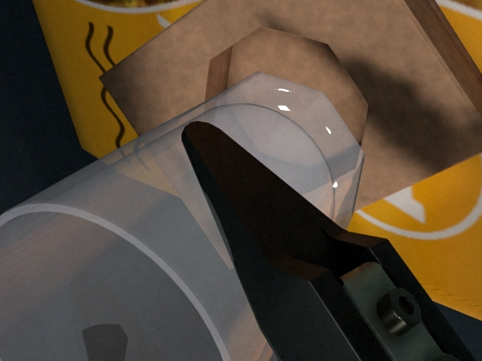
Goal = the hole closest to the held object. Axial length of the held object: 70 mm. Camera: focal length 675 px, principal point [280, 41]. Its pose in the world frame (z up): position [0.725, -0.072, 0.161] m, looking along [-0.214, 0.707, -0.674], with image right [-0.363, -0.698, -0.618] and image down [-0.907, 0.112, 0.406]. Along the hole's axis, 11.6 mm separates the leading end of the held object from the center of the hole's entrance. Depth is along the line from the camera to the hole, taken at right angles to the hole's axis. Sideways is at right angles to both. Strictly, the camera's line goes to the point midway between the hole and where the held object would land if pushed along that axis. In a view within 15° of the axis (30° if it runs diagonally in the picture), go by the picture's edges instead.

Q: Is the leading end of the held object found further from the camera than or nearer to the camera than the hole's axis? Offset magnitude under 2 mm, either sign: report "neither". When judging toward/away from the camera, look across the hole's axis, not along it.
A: neither

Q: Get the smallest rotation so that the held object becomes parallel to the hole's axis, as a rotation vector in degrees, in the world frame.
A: [5, 0, 0]

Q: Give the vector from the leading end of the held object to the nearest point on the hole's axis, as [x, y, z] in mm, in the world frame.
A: [6.2, 3.2, 0.7]

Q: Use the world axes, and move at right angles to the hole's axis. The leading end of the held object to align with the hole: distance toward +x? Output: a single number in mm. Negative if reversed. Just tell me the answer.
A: 6.2

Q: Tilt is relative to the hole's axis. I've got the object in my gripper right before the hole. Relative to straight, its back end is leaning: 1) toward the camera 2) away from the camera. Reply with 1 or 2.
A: 2

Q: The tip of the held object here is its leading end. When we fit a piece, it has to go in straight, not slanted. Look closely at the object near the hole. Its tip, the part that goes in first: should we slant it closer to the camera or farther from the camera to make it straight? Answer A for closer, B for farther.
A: B

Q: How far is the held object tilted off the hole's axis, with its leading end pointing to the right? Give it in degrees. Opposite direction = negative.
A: 2

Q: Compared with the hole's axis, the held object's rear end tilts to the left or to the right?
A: Left

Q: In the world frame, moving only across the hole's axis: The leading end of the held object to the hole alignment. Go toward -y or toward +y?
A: +y
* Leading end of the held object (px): [284, 151]
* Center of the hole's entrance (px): [281, 113]
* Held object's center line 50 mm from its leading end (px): [166, 275]
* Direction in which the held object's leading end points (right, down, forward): [0.42, -0.30, 0.85]
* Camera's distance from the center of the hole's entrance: 17.5 cm
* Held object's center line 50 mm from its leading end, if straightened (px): [183, 271]
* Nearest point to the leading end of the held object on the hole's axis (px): [264, 131]
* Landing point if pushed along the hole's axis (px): [300, 132]
